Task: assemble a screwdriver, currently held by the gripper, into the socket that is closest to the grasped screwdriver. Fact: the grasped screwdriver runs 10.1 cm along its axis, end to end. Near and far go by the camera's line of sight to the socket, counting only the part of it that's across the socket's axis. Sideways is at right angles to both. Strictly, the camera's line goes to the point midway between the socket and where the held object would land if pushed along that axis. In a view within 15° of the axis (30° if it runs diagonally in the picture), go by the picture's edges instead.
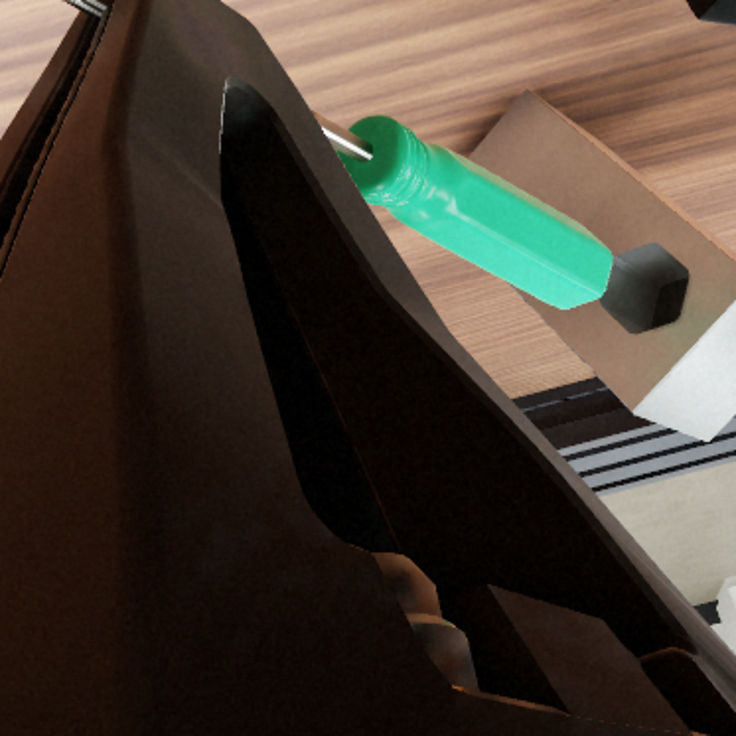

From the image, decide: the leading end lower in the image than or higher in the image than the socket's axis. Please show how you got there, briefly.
Leading end at (581,272), socket at (643,288)
Gap along the axis ≈ 21.4 mm
Pushed straight in, it lands at (645,307)
Its miss has a component of 15.9 px down in the image
Scale that way ≈ 6.67 px/mm
Offset = 15.9 / 6.67 = 2.4 mm
=> lower
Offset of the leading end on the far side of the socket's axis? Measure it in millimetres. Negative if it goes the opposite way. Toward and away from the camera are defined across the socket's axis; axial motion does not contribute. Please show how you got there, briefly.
Leading end at (581,272), socket at (643,288)
Gap along the axis ≈ 21.4 mm
Pushed straight in, it lands at (645,307)
Its miss has a component of 11.2 px closer to the camera
Scale that way ≈ 6.43 px/mm
Offset = 11.2 / 6.43 = 1.7 mm
=> -1.7
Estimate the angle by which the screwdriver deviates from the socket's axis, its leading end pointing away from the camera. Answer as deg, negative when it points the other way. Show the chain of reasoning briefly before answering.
If it were straight, the screwdriver would be seen about 29° from end-on
It's seen about 29° from end-on
Its back end leans 29 - 29 = 0°
=> 0
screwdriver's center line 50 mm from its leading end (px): (373,157)
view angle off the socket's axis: 26°
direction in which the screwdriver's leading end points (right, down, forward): [0.65, 0.35, 0.68]
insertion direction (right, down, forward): [0.65, 0.34, 0.68]
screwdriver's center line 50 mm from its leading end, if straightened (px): (372,161)
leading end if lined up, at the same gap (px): (579,252)
